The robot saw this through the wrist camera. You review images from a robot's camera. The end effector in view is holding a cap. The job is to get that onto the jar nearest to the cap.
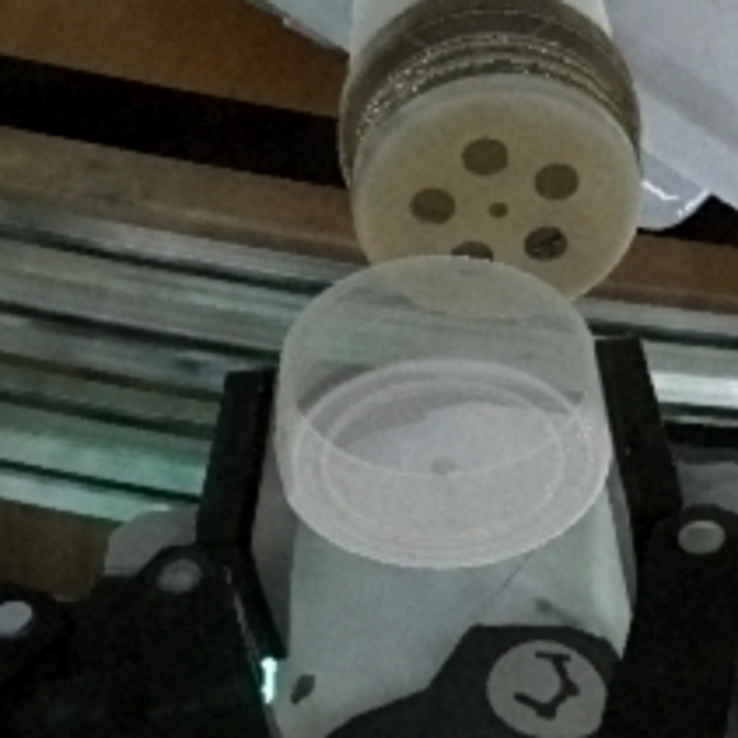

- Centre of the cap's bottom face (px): (438, 374)
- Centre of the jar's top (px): (498, 212)
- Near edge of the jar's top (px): (490, 85)
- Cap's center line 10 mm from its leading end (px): (441, 426)
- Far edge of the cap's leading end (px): (450, 477)
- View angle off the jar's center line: 36°
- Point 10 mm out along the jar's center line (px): (504, 256)
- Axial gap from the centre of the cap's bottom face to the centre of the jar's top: 8 mm
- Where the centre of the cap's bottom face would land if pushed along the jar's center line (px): (436, 338)
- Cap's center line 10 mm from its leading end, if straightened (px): (441, 424)

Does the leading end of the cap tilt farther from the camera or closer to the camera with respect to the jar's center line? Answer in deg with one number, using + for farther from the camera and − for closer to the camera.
-2

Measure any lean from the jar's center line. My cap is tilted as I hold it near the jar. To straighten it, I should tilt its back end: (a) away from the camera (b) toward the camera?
b

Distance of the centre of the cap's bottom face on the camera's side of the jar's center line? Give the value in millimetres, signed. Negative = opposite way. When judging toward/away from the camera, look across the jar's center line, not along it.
-21

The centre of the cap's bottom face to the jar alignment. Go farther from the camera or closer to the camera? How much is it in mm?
21 mm closer
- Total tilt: 3°
